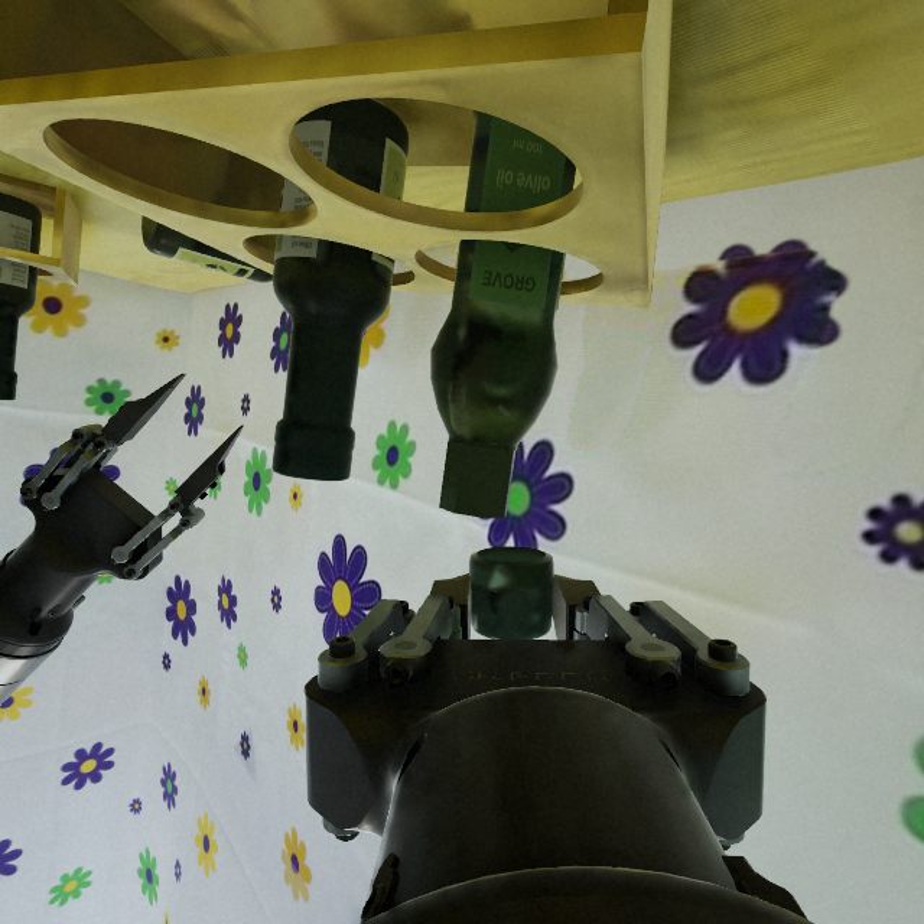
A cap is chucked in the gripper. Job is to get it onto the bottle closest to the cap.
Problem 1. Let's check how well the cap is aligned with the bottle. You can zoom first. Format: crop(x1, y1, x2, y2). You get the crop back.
crop(380, 490, 620, 730)
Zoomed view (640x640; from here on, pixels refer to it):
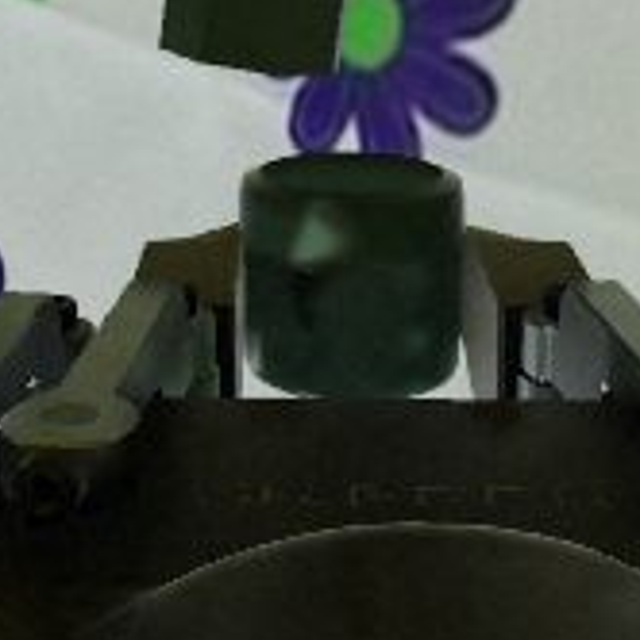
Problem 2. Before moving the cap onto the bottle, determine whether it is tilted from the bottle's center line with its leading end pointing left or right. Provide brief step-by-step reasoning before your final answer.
Leading end at (351, 170)
20 mm back along its center line: (351, 308)
If it were straight, that would be at (331, 306)
The difference has a component of 20.0 px right
At about 7.07 px/mm, that's 20.0 / 7.07 = 2.8 mm
Its rear end leans asin(2.8 / 20) = 8° that way, so its leading end points left
Answer: left
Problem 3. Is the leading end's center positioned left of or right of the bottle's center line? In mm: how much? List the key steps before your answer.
Leading end at (351, 170), bottle at (250, 57)
Gap along the axis ≈ 13.9 mm
Pushed straight on, it lands at (365, 74)
Its miss has a component of 116.0 px right
Scale that way ≈ 7.1 px/mm
Offset = 116.0 / 7.1 = 16.3 mm
Answer: 16.3 mm right
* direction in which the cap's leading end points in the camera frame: [-0.01, -1.00, -0.07]
